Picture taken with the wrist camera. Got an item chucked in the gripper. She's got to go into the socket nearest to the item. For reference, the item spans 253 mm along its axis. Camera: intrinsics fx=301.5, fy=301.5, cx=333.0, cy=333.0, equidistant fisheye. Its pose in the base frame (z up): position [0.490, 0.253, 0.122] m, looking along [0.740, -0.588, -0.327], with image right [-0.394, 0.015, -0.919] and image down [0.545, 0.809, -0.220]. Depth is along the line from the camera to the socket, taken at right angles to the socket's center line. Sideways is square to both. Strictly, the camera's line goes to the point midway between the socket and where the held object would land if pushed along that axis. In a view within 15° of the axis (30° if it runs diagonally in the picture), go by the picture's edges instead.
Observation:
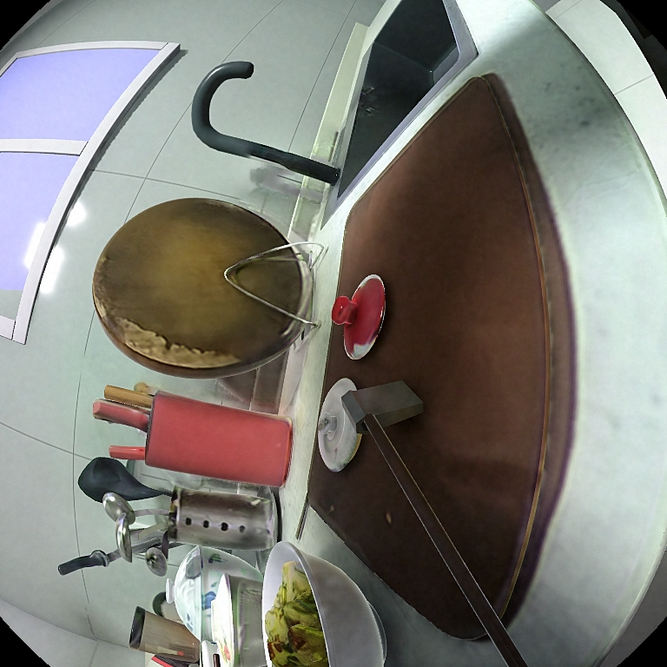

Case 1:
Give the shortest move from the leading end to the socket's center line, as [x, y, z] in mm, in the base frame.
[5.8, 4.3, -2.7]
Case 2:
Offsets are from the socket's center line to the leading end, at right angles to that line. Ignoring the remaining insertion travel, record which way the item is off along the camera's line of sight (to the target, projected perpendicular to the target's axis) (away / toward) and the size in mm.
Toward, 6.9 mm
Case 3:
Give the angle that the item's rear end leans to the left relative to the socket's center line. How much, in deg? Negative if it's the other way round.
+2
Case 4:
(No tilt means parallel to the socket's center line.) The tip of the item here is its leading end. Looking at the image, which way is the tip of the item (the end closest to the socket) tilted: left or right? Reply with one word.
right
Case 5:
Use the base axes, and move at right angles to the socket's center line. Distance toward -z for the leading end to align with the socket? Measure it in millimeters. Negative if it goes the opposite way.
+2.7
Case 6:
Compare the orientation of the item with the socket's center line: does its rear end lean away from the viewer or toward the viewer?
Toward
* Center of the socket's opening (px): [366, 425]
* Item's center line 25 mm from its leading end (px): [383, 443]
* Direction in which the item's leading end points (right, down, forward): [-0.20, -0.29, 0.93]
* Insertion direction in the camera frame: [-0.25, -0.32, 0.92]
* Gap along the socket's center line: 1.6 mm
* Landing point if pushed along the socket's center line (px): [366, 414]
